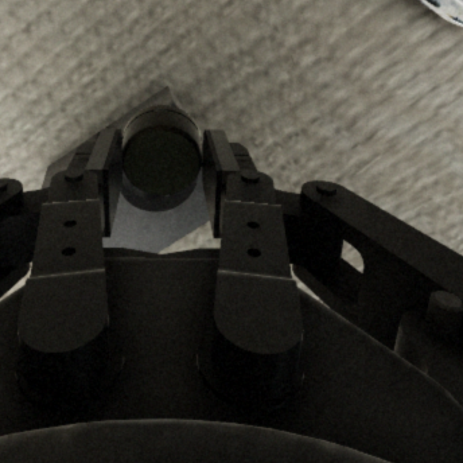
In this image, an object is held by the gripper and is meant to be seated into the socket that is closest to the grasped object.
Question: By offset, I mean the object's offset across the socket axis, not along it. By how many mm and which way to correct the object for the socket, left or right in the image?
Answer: 5 mm left
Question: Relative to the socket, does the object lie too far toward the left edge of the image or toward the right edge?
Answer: It lies too far toward the right edge.
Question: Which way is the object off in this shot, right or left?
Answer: It's off to the right.
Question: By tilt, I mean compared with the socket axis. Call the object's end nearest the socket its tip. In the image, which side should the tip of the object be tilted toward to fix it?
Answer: Left
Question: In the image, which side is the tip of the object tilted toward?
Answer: Right
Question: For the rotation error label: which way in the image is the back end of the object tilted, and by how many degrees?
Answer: Left, 8°
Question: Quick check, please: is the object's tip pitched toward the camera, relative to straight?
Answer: Yes
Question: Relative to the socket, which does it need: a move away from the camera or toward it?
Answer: away
